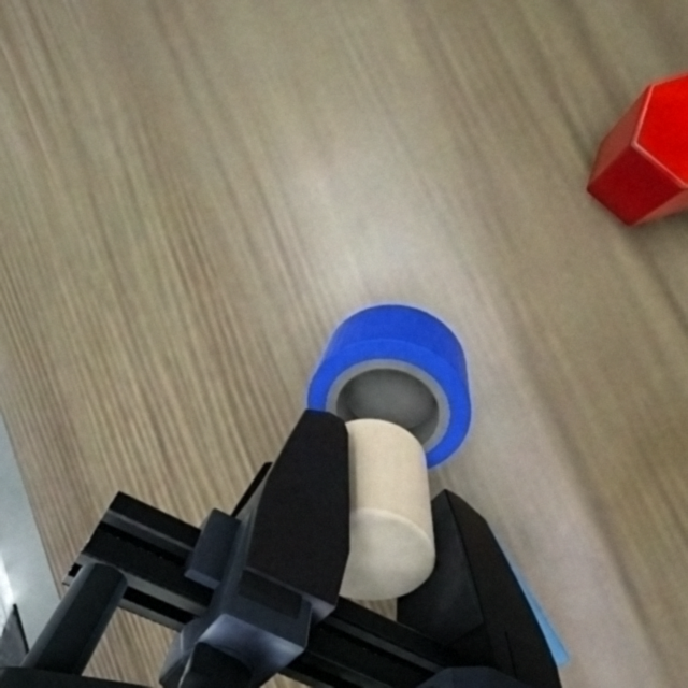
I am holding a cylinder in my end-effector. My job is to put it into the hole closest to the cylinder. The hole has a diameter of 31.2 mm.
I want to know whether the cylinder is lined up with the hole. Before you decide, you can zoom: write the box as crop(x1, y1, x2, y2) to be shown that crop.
crop(250, 310, 530, 590)
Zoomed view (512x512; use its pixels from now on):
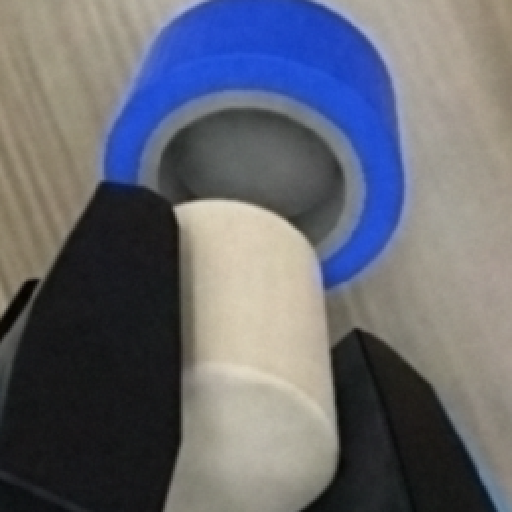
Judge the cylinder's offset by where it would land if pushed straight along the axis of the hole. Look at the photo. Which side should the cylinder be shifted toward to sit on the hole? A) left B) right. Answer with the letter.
B
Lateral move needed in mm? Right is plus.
2.3 mm
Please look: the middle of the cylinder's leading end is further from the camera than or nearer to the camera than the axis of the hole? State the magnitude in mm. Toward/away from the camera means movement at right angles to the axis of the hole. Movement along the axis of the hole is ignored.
nearer, 0.2 mm
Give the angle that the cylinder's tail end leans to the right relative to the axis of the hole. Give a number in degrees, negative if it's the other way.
5
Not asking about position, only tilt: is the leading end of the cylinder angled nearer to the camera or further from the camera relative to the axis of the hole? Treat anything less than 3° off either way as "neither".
neither
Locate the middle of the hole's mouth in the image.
(249, 188)
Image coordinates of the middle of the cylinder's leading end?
(219, 276)
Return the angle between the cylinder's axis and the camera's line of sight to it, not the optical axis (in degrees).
43°
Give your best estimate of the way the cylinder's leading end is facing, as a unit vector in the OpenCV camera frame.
[0.08, -0.48, 0.87]
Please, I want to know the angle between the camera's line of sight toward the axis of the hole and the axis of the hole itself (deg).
36°
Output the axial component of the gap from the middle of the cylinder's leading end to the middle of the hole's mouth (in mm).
22.8 mm
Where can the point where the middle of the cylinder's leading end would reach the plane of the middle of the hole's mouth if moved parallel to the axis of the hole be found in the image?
(236, 185)
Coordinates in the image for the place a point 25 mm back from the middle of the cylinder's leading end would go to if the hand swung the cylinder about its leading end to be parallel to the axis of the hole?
(193, 417)
